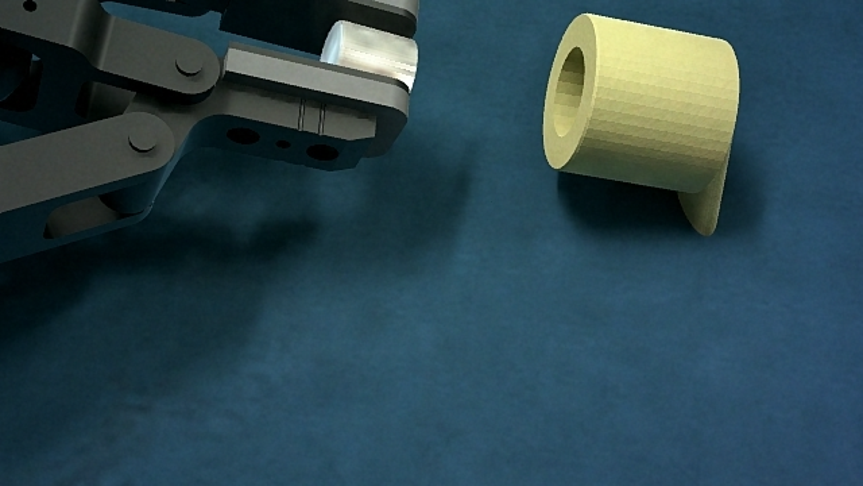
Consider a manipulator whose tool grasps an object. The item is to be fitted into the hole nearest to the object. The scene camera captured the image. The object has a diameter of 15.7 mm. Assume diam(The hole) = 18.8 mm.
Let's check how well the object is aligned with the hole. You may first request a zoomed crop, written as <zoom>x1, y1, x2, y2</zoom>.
<zoom>290, 0, 670, 380</zoom>
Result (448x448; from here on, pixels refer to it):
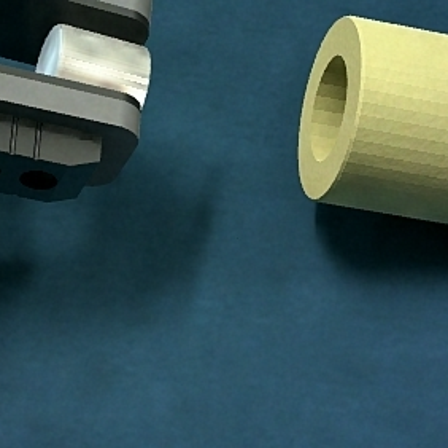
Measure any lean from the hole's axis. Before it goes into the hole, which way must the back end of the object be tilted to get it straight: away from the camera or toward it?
The back end must be tilted 5° away from the camera.
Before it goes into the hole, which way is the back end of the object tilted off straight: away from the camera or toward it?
The back end is tilted 5° toward the camera.
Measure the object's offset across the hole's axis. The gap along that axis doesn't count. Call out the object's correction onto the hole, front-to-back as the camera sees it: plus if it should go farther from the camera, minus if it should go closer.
-4.5 mm
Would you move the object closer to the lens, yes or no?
Yes
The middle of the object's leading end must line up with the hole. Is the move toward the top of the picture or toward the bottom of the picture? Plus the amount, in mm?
3.1 mm up
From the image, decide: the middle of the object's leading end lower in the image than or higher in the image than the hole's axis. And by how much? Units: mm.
3.1 mm lower
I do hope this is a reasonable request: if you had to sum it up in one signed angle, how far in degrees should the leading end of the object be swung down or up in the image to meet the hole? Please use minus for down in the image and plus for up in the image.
+5°
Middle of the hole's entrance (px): (328, 108)
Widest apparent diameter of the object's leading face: 91 px
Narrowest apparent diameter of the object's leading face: 25 px
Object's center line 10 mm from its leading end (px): (80, 76)
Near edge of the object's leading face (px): (147, 94)
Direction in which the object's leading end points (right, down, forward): [0.92, 0.21, 0.32]
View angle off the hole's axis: 73 degrees
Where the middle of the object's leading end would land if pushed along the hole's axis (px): (318, 124)
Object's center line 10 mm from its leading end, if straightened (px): (78, 81)
